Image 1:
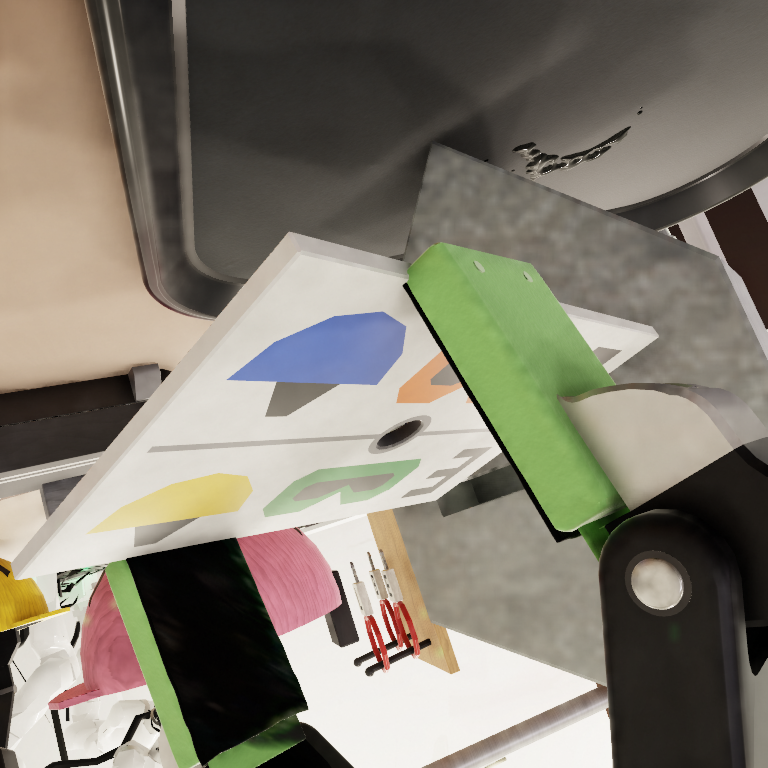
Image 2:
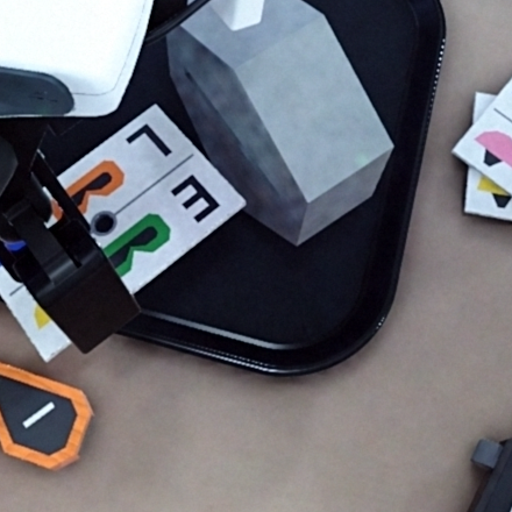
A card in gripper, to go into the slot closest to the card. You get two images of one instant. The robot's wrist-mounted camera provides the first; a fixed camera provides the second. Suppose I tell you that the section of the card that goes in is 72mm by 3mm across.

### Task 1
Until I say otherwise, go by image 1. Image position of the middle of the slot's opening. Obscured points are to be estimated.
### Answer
(557, 460)

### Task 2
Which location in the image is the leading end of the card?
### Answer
(533, 422)

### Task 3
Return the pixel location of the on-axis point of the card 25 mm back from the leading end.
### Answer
(480, 424)

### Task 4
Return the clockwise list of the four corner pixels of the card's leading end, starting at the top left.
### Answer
(431, 490), (650, 326), (658, 337), (436, 500)

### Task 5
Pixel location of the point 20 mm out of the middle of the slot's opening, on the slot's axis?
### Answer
(529, 469)

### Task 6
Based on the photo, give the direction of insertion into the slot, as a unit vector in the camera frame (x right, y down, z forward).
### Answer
[0.54, -0.01, 0.84]

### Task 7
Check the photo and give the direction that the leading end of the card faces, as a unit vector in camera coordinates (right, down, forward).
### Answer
[0.62, 0.02, 0.78]

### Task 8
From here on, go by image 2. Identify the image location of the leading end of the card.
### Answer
(199, 152)

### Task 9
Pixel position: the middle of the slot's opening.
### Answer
(230, 132)

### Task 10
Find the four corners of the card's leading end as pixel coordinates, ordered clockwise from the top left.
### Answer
(155, 104), (245, 200), (246, 203), (157, 107)

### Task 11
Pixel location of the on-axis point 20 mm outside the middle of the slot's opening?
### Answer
(194, 154)

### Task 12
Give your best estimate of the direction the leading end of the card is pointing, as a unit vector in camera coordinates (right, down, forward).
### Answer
[0.78, -0.59, 0.19]

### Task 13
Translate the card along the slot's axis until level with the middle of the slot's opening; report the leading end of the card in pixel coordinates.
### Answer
(226, 135)

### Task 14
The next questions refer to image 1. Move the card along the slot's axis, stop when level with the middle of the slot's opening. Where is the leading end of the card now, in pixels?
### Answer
(554, 418)

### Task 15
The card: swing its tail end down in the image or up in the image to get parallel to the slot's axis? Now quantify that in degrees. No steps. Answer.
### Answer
3 degrees down

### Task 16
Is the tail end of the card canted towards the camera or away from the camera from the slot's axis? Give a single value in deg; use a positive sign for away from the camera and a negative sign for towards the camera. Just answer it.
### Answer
+5

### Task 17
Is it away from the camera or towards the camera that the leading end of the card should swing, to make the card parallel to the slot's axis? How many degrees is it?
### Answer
5 degrees away

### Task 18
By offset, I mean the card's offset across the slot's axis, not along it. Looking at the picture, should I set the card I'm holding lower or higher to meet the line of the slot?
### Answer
lower

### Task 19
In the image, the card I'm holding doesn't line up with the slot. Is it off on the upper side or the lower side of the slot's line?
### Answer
upper

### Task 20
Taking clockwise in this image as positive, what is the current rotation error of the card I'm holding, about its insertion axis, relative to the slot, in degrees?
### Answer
-13°

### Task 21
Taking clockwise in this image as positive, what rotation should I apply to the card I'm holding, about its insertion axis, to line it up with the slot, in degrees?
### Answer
+13°
